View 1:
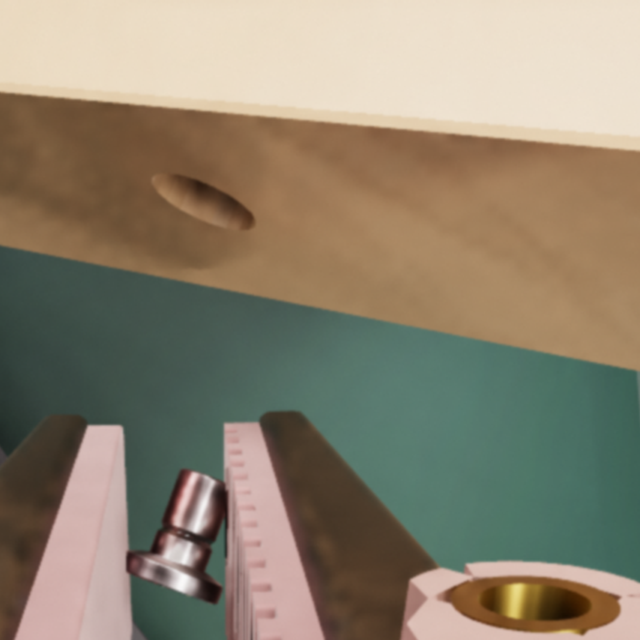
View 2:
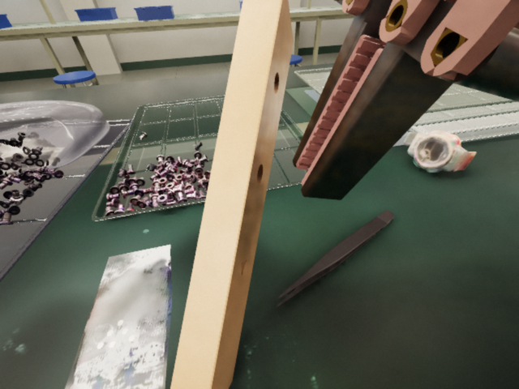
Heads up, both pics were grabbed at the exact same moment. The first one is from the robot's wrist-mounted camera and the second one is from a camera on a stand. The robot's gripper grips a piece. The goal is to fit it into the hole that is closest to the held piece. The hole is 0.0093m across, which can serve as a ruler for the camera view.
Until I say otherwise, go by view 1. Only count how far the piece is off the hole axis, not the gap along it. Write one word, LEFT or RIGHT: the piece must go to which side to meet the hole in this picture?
LEFT

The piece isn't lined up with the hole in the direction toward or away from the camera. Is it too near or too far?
Too far

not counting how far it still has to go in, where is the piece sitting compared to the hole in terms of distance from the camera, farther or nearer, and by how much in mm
farther, 2.5 mm
